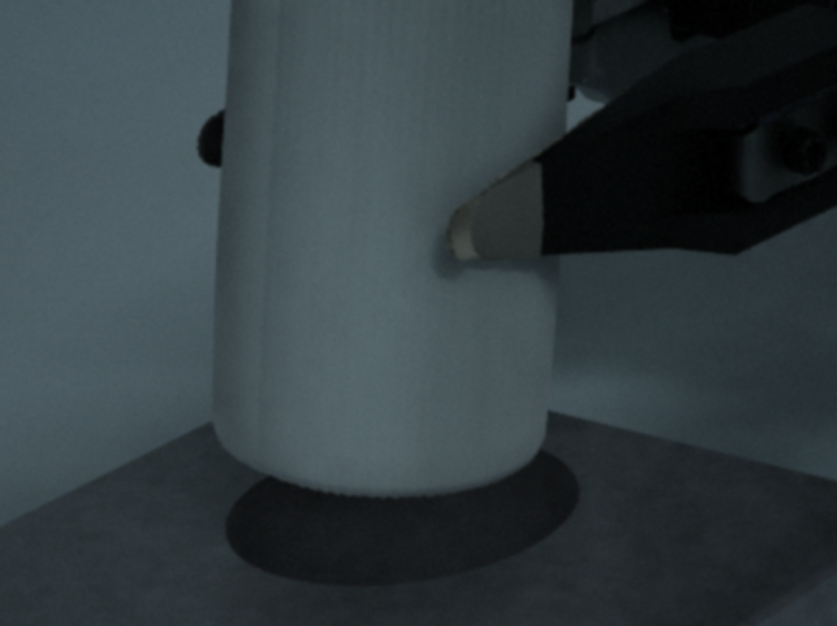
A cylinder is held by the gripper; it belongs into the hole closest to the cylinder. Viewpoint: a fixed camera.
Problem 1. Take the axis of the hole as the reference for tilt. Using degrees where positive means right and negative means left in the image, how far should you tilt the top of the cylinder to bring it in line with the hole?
-9°
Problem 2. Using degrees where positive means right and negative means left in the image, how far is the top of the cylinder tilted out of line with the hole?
9°
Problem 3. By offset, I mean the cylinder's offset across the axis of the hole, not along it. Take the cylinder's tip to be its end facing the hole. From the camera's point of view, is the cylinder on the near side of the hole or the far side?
The far side.
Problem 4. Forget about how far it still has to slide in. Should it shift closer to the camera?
Yes
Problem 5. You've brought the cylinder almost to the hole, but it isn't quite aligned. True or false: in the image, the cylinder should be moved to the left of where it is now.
False
